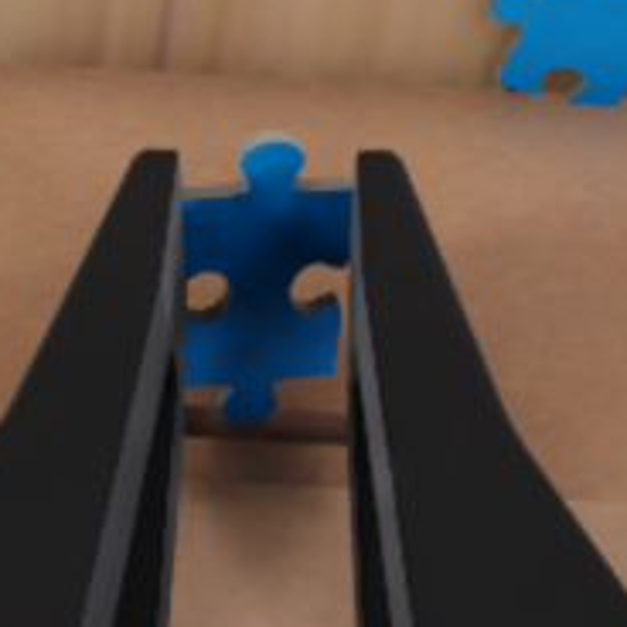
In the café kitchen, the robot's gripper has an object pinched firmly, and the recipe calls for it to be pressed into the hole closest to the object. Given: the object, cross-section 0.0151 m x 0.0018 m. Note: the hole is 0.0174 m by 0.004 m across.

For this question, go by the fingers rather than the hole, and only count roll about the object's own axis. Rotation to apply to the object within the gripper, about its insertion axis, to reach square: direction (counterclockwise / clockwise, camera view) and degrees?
clockwise, 14°
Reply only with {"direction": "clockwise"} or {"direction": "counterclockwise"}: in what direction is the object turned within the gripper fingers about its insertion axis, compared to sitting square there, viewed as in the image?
{"direction": "counterclockwise"}
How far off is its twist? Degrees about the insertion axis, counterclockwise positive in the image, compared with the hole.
+13
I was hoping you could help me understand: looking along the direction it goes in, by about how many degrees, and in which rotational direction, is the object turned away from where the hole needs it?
13° counterclockwise
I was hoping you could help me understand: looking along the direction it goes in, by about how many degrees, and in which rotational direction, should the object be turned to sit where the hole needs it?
13° clockwise
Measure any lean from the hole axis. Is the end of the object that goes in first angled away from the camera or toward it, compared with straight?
toward
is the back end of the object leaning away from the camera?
yes
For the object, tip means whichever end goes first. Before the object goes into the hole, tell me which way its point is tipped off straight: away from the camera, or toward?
Toward
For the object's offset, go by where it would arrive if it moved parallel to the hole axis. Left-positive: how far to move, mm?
-3 mm
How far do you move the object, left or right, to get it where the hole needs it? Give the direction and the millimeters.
3 mm right
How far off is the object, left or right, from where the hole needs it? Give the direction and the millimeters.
3 mm left
